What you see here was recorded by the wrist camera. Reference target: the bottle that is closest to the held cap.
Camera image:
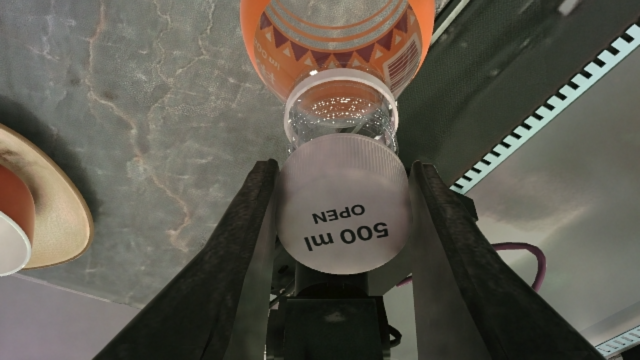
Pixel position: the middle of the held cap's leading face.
(342, 188)

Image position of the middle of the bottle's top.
(341, 159)

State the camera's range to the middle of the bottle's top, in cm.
12.6 cm

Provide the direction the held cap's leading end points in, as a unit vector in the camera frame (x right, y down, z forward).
[0.02, -0.58, 0.82]

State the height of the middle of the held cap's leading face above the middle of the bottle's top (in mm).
8.2

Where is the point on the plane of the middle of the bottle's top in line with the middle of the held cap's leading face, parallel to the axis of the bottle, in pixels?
(341, 164)

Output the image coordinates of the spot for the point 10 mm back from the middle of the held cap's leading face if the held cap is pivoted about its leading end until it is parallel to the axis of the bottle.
(343, 222)

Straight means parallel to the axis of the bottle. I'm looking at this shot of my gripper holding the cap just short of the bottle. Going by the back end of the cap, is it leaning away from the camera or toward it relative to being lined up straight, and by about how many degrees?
Toward the camera, 11°

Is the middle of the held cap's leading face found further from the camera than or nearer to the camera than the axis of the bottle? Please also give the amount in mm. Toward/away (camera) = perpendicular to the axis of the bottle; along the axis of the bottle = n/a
1.6 mm further

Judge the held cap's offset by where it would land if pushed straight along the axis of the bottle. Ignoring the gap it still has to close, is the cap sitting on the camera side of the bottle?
No

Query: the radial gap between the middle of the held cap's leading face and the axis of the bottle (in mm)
1.6
